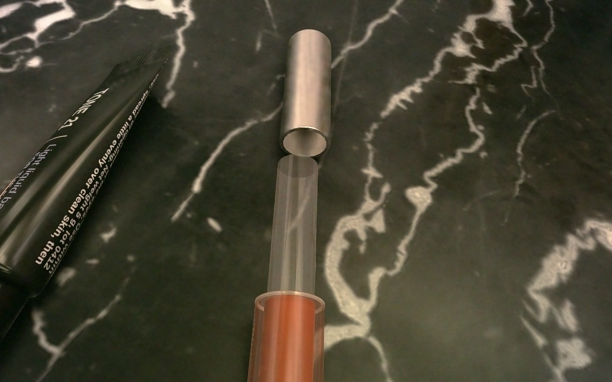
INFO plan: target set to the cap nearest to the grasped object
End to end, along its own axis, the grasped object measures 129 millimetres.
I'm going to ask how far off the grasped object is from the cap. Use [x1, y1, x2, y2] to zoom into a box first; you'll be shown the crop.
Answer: [210, 70, 460, 320]
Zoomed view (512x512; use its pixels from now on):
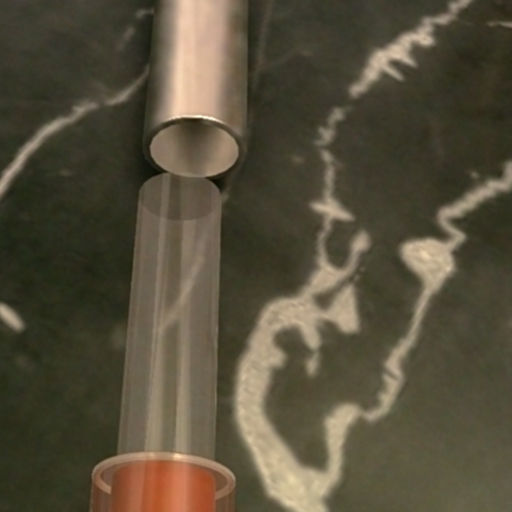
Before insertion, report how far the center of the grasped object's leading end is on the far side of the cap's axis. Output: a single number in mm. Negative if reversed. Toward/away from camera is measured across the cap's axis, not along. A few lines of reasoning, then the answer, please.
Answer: Leading end at [180, 197], cap at [194, 151]
Gap along the axis ≈ 9.0 mm
Pushed straight in, it lands at [183, 141]
Its miss has a component of 9.2 px to the near side
Scale that way ≈ 4.66 px/mm
Offset = 9.2 / 4.66 = 2.0 mm
Answer: -2.0
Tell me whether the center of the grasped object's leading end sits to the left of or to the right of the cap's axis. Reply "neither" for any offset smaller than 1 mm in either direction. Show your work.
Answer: Leading end at [180, 197], cap at [194, 151]
Gap along the axis ≈ 9.0 mm
Pushed straight in, it lands at [183, 141]
Its miss has a component of 11.6 px left
Scale that way ≈ 7.5 px/mm
Offset = 11.6 / 7.5 = 1.5 mm
Answer: Left
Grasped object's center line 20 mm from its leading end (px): [171, 336]
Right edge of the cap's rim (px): [238, 153]
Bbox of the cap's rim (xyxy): [150, 122, 238, 177]
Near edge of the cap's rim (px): [196, 122]
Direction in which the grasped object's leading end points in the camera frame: [0.04, -0.84, 0.54]
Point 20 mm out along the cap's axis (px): [187, 279]
